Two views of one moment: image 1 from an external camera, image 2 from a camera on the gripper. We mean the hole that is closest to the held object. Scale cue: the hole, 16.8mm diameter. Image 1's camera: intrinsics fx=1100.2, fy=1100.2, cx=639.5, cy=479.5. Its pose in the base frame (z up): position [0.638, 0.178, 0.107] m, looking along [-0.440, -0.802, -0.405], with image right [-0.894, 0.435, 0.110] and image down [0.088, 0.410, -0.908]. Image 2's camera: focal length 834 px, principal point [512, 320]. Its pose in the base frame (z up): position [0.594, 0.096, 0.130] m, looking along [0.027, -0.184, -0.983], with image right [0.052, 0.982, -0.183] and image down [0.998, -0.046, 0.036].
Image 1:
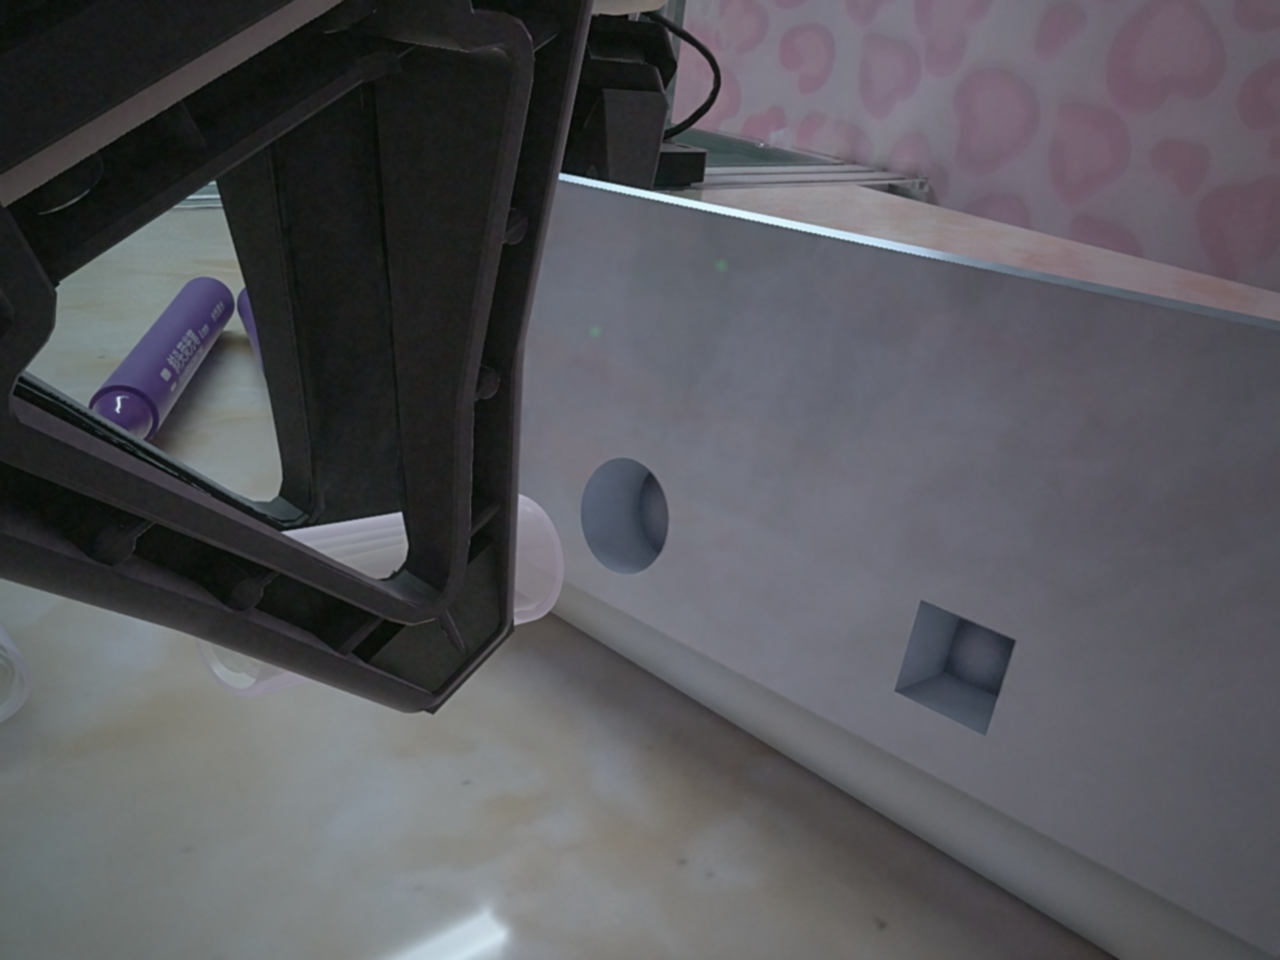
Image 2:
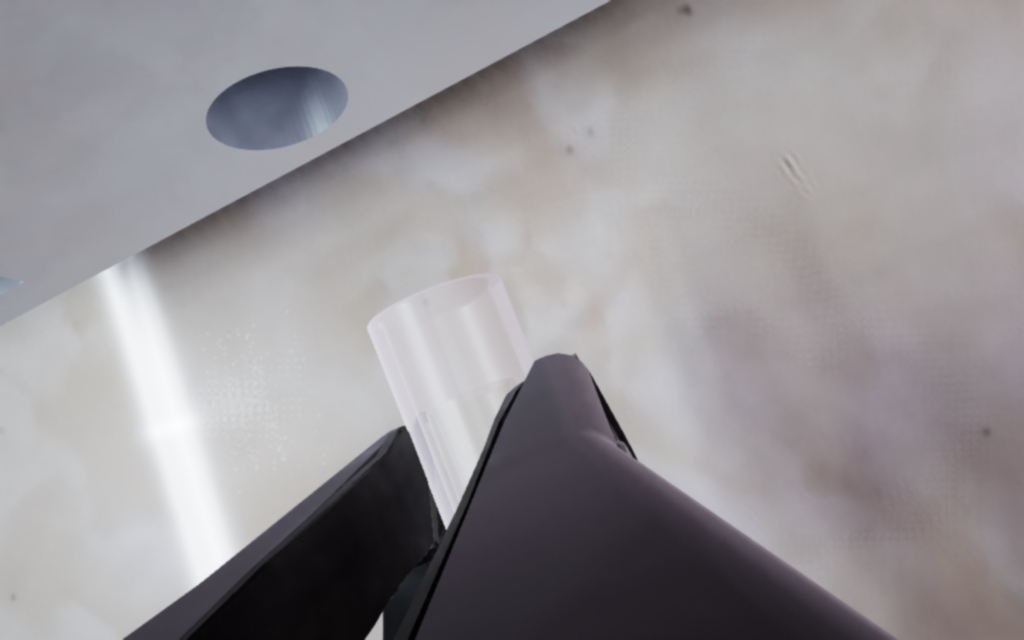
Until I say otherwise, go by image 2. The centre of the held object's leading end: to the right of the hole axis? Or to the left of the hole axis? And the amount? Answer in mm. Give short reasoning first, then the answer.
Leading end at [434, 302], hole at [279, 111]
Gap along the axis ≈ 29.8 mm
Pushed straight in, it lands at [348, 68]
Its miss has a component of 79.9 px right
Scale that way ≈ 8.66 px/mm
Offset = 79.9 / 8.66 = 9.2 mm
So: Right, 9.2 mm

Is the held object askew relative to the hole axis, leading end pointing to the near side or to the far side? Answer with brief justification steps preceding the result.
Leading end at [434, 302]
10 mm back along its center line: [468, 390]
If it were straight, that would be at [466, 389]
The difference has a component of 1.2 px to the far side
At about 1.77 px/mm, that's 1.2 / 1.77 = 0.7 mm
Its tail end leans asin(0.7 / 10) = 4° that way, so its leading end points to the near side
So: Near side

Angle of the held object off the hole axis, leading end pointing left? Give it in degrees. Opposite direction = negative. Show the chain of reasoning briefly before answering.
Leading end at [434, 302]
10 mm back along its center line: [468, 390]
If it were straight, that would be at [466, 389]
The difference has a component of 2.5 px right
At about 9.62 px/mm, that's 2.5 / 9.62 = 0.3 mm
Its tail end leans asin(0.3 / 10) = 2° that way, so its leading end points left
So: +2

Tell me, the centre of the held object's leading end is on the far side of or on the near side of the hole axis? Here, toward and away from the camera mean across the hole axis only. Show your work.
Image 2: leading end at [434, 302], hole at [279, 111]
Image 1: leading end at [519, 557], hole at [623, 516]
Let g be the gap along the axis, d the offset away from image 2's camera, and s the offset to the right in image 2
s ≈ 9.2 mm
In image 2 it looks 23.0 mm out along the axis: 0.85 g + 0.52 d - 0.03 s = 23.0
In image 1 it looks 3.5 mm across the axis (down is positive): 0.71 d + 0.71 s = 3.5
Solving: g = 30.0 mm, d = -4.3 mm
So: Near side
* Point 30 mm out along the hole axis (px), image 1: [462, 532]
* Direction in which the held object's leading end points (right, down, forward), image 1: [0.66, -0.11, 0.74]
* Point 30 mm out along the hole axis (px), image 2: [357, 342]
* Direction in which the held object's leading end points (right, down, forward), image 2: [-0.37, -0.91, 0.16]
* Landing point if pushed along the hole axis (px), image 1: [676, 536]

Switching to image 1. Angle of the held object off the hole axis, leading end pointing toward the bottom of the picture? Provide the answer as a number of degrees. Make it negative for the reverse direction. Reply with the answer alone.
-4
